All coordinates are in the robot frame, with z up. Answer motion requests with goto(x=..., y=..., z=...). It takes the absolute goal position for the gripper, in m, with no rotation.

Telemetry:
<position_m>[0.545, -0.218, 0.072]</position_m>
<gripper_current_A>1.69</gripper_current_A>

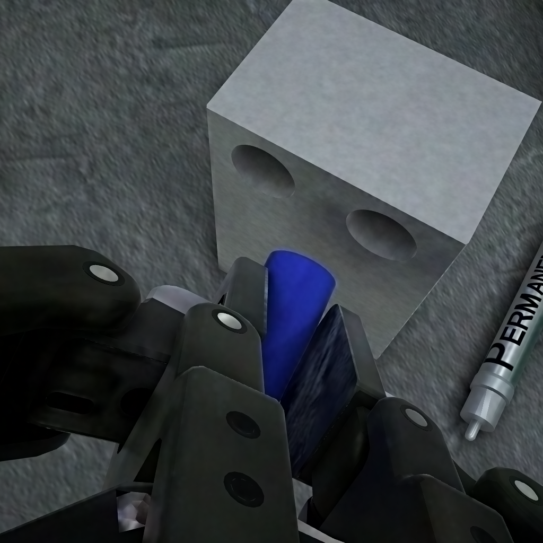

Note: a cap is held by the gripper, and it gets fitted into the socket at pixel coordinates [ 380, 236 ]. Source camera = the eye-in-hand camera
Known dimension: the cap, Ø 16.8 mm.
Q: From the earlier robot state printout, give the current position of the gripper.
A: [0.545, -0.218, 0.072]
